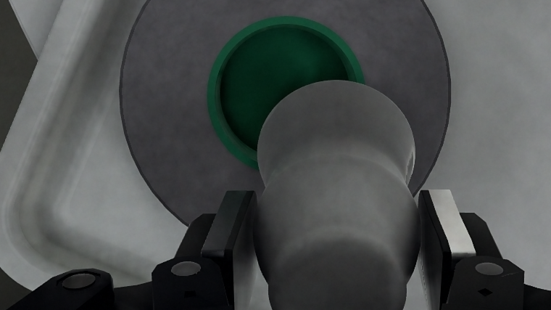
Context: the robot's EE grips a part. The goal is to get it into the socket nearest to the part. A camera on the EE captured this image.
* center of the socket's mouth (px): [286, 96]
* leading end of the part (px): [335, 153]
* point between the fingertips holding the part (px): [336, 220]
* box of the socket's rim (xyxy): [214, 24, 358, 167]
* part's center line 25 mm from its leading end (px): [336, 195]
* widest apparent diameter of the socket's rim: 144 px
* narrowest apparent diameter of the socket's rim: 143 px
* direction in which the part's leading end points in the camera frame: [0.04, -0.41, 0.91]
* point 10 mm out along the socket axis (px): [287, 98]
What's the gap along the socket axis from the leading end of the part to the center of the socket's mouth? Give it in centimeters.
Can't tell exactly when looking along the axis: roughly 1.70 to 4.10 cm. A look from the side would settle it.
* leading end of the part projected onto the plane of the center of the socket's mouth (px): [328, 143]
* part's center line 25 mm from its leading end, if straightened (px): [344, 166]
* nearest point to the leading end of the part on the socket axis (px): [289, 101]
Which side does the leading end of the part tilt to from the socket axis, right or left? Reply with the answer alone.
right
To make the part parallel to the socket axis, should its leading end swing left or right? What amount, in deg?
5° left
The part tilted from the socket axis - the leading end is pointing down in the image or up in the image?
up
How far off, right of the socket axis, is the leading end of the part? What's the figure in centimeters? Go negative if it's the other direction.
1.33
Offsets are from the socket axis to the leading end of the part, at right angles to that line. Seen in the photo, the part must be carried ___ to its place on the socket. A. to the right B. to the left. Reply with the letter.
B
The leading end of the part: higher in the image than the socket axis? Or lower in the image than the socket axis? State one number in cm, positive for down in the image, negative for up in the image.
1.49
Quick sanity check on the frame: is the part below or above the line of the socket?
Below
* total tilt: 18°
